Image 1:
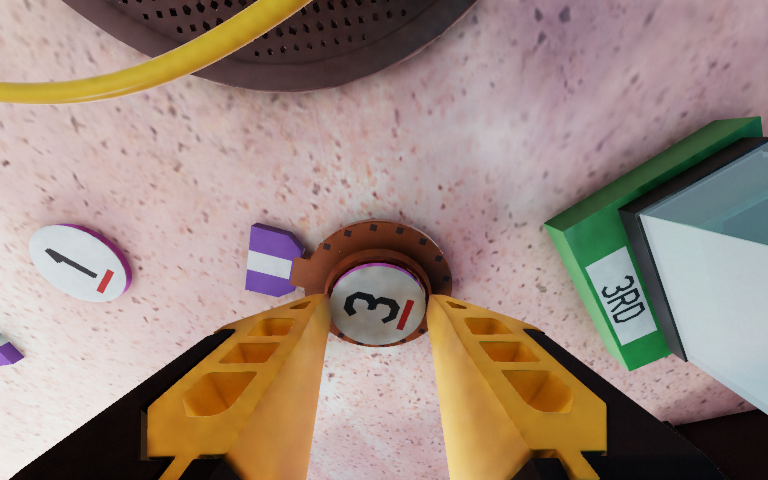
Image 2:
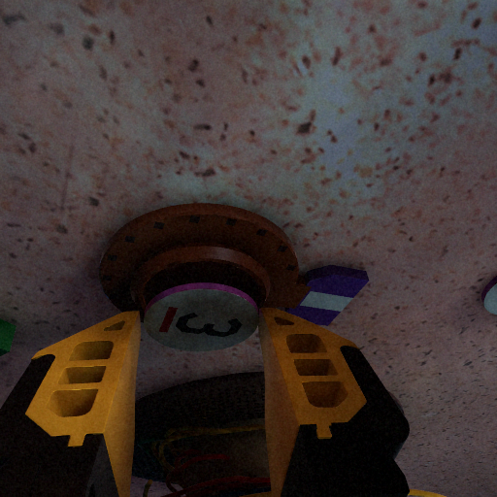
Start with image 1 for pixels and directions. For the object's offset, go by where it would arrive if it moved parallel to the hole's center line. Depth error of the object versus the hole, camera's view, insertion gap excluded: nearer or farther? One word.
nearer
